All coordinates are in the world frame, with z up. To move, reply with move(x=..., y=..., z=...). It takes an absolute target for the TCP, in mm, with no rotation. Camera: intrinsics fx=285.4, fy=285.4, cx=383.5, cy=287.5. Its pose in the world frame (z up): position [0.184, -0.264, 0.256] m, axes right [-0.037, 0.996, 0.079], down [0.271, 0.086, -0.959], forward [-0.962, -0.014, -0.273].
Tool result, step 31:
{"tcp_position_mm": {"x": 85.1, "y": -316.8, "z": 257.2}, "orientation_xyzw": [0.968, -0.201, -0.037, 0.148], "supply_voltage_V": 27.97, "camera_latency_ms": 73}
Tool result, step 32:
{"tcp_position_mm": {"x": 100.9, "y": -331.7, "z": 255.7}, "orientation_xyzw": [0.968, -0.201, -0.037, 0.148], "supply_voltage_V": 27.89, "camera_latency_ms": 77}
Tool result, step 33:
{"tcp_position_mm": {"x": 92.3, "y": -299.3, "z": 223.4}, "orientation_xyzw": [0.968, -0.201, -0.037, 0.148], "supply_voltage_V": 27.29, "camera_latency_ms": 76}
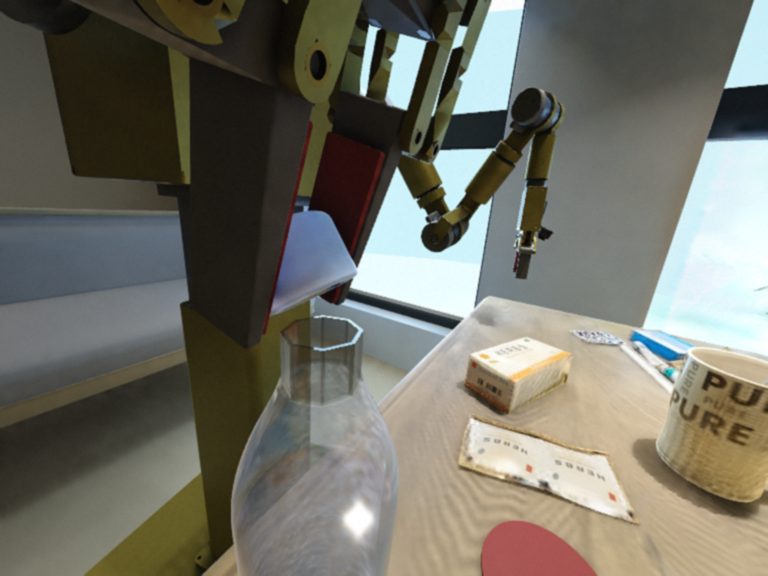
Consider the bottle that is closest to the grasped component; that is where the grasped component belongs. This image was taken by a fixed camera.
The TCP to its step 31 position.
move(x=85.1, y=-316.8, z=257.2)
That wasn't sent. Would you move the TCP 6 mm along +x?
move(x=98.3, y=-299.3, z=223.4)
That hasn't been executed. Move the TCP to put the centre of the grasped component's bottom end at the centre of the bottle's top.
move(x=93.4, y=-296.1, z=212.1)
